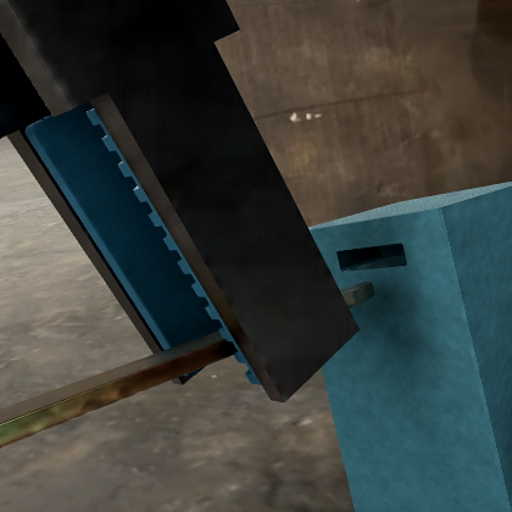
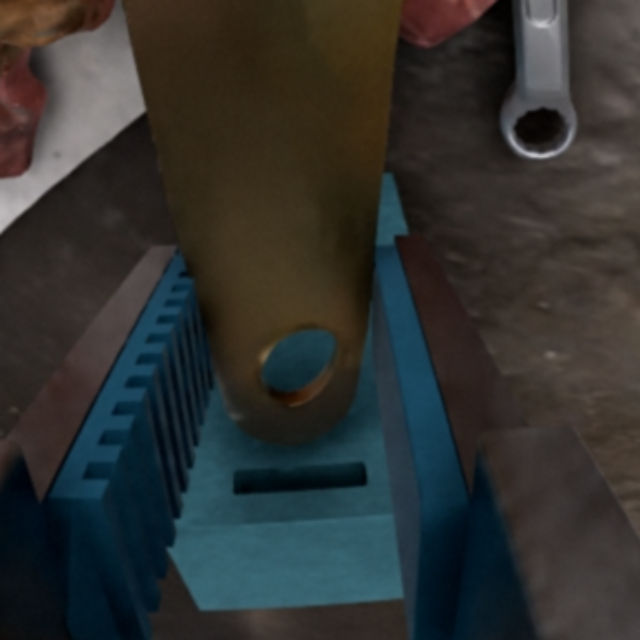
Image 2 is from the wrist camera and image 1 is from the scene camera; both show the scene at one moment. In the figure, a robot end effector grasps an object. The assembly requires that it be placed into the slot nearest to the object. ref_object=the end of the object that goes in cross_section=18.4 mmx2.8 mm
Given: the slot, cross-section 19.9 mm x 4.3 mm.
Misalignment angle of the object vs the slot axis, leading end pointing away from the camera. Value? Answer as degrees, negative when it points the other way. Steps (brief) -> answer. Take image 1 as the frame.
If it were straight, the object would be seen about 52° from end-on
It's seen about 53° from end-on
Its rear end leans 53 - 52 = 1° away from the camera, so its leading end points toward the camera
So: -1

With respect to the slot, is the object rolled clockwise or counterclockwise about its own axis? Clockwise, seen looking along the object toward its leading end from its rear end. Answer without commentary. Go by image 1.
Counterclockwise

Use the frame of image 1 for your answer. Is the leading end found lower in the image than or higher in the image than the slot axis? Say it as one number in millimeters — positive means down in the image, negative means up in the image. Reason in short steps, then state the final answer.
Leading end at (367, 288), slot at (370, 258)
Gap along the axis ≈ 2.6 mm
Pushed straight in, it lands at (377, 284)
Its miss has a component of 27.5 px down in the image
Scale that way ≈ 5.2 px/mm
Offset = 27.5 / 5.2 = 5.3 mm
So: 5.3
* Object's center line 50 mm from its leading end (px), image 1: (100, 389)
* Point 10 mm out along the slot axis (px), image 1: (329, 272)
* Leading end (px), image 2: (294, 439)
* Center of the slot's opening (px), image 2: (299, 478)
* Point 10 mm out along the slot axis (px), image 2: (294, 440)
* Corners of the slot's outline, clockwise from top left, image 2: (233, 470), (365, 461), (367, 485), (233, 494)
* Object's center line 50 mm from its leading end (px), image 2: (265, 146)
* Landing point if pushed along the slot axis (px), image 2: (295, 449)
